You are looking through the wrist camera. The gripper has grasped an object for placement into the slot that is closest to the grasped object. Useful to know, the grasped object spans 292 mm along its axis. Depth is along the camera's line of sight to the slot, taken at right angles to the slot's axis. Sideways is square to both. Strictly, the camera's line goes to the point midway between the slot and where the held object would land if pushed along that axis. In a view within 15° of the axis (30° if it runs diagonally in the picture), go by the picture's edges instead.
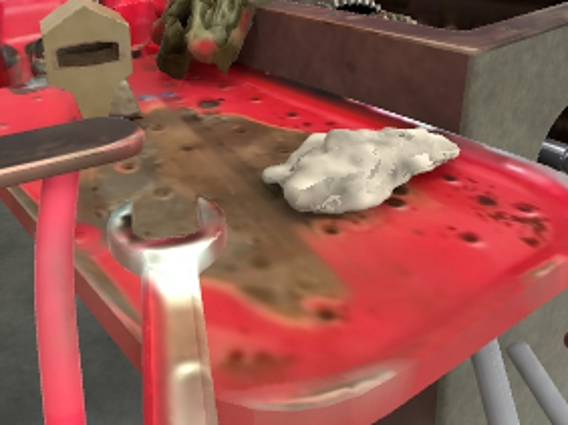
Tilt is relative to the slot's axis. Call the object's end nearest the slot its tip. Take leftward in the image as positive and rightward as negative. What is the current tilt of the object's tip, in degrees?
-11°
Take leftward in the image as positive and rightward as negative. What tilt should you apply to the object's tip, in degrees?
11°
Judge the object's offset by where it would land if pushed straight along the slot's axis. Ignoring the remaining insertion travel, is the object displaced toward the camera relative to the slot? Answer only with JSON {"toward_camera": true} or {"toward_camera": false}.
{"toward_camera": true}
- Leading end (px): [164, 204]
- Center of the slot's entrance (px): [88, 54]
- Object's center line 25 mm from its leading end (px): [168, 253]
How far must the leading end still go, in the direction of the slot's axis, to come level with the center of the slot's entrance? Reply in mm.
Unclear at this size: about 186 to 226 mm. A closer look would help.
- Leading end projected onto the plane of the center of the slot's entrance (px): [91, 48]
